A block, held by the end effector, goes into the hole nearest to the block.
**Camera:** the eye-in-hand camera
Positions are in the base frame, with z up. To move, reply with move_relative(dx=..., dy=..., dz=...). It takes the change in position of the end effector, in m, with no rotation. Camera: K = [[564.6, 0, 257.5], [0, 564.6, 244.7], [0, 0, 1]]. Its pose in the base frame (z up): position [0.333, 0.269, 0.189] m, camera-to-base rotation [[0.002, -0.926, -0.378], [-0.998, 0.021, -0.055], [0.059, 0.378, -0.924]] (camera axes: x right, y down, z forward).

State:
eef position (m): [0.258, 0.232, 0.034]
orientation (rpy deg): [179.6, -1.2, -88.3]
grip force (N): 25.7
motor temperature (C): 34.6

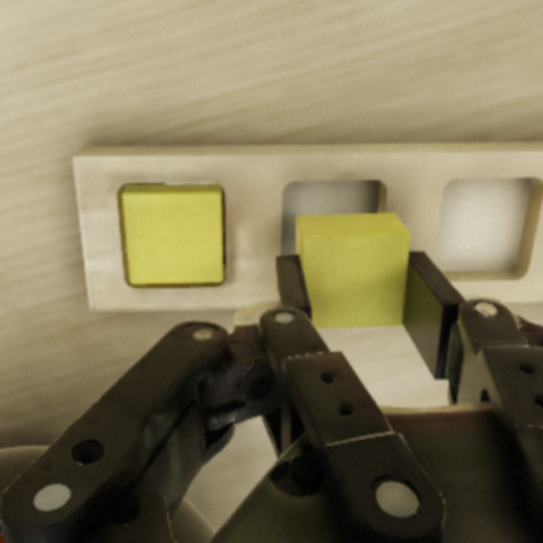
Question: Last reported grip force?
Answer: 25.7 N

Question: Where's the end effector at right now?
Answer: [0.258, 0.232, 0.034]

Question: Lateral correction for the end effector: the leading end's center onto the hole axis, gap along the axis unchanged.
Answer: move_relative(dx=0.005, dy=0.002, dz=0.000)

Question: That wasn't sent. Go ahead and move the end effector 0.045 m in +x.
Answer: move_relative(dx=0.045, dy=0.000, dz=0.000)
